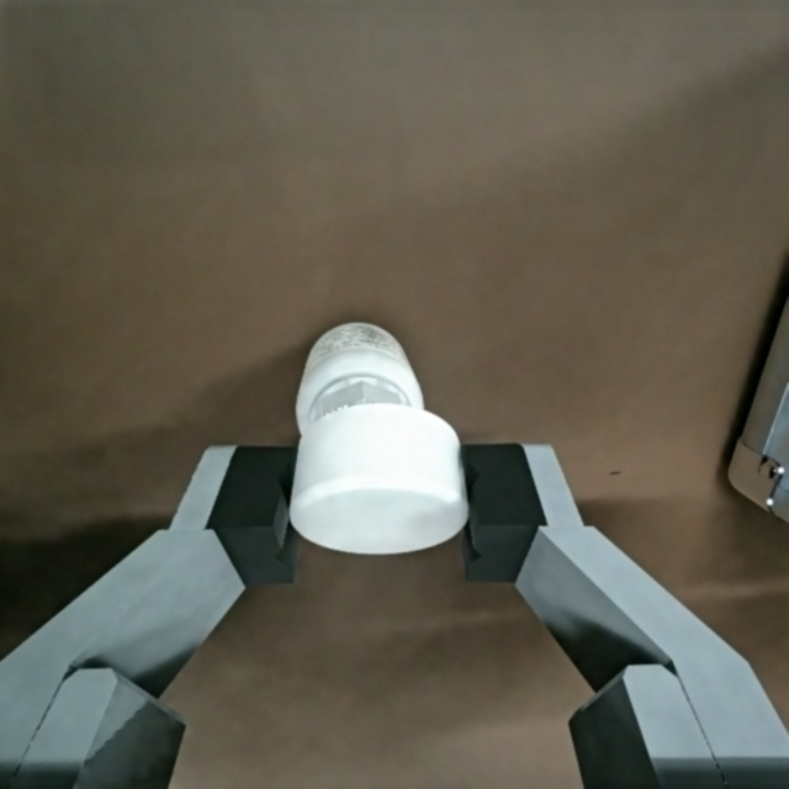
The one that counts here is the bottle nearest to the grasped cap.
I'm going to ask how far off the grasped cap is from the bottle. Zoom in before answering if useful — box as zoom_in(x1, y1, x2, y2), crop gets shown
zoom_in(230, 270, 520, 560)
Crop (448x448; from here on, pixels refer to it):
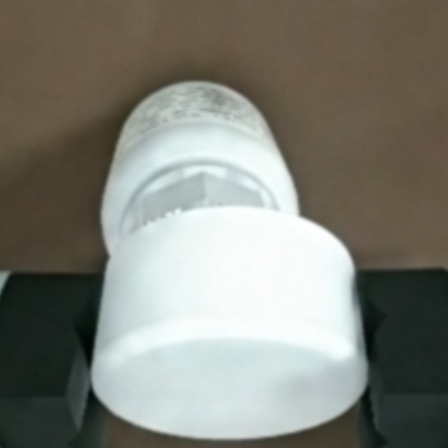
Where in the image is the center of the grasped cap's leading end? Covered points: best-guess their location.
[230, 280]
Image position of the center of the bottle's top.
[206, 278]
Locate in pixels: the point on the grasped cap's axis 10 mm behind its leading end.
[230, 357]
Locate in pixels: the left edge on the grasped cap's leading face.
[108, 283]
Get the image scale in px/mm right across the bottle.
7.1
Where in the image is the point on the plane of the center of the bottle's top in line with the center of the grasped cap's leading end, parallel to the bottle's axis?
[224, 237]
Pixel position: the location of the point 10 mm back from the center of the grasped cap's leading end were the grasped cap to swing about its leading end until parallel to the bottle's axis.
[238, 328]
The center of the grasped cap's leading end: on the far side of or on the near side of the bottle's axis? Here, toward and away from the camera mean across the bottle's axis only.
Near side
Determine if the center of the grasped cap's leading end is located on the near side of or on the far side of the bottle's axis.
Near side
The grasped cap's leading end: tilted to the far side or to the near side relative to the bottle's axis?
Near side
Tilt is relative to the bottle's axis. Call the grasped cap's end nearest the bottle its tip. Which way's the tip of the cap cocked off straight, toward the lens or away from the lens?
Toward
